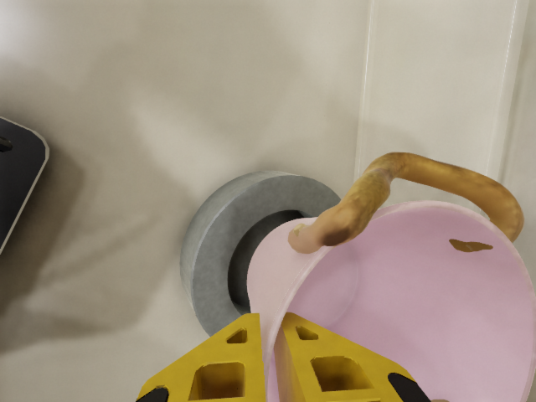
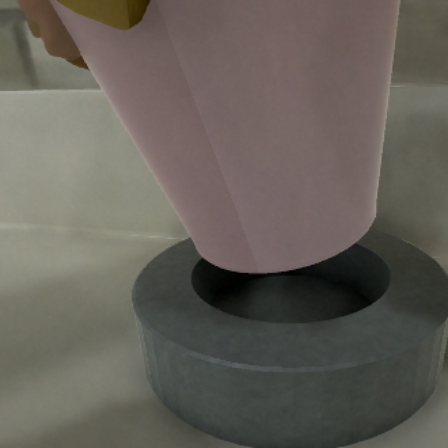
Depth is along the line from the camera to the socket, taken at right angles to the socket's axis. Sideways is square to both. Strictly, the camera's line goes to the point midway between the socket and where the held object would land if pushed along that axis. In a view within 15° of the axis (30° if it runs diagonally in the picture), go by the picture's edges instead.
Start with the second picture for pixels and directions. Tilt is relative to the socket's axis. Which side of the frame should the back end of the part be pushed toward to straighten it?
Right
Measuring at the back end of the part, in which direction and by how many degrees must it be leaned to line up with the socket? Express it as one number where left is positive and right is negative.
-10°
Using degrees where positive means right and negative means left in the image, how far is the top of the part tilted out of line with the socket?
-10°
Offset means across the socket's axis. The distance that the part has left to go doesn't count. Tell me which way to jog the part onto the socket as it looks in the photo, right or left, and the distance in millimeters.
Right, 2.2 millimeters
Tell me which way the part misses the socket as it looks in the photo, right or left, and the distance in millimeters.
Left, 2.2 millimeters
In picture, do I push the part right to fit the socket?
Yes
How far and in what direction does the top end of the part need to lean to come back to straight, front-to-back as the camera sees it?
9° away from the camera
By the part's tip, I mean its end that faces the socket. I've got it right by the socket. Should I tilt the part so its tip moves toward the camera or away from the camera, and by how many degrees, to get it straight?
Tip toward the camera, 9°
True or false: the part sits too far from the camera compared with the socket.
True
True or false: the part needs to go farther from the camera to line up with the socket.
False
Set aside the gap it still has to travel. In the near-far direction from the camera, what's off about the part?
It's too far from the camera.
